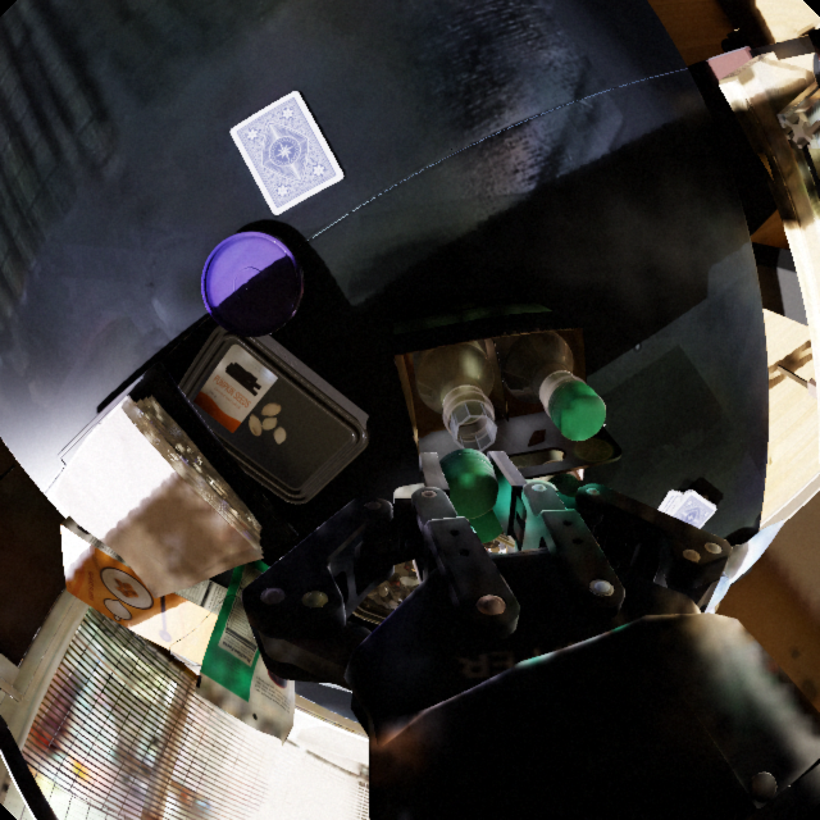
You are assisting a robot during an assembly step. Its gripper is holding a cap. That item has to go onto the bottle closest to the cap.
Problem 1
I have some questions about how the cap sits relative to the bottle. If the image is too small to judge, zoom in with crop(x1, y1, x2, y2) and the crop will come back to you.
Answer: crop(400, 390, 530, 520)
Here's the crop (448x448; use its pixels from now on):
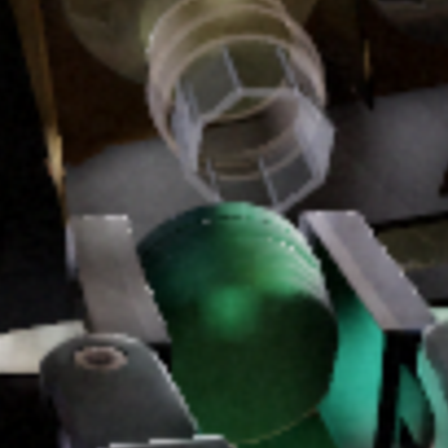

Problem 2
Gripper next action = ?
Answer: Shift the cap 10.3 mm right and 8.1 mm towards the camera. Then guide it straight on.

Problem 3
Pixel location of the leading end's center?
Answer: (216, 283)

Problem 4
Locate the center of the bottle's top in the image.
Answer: (259, 153)

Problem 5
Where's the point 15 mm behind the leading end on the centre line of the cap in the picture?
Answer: (237, 358)

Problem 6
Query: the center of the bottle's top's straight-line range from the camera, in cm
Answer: 17.9 cm

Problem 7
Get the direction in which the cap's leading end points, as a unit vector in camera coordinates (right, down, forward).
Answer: [-0.06, -0.47, 0.88]

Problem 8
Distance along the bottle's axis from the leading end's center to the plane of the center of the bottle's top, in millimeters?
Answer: 13.8 mm

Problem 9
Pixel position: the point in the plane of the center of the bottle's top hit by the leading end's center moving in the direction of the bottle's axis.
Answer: (201, 224)

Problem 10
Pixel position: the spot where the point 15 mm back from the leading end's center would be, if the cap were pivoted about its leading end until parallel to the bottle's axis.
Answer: (234, 356)
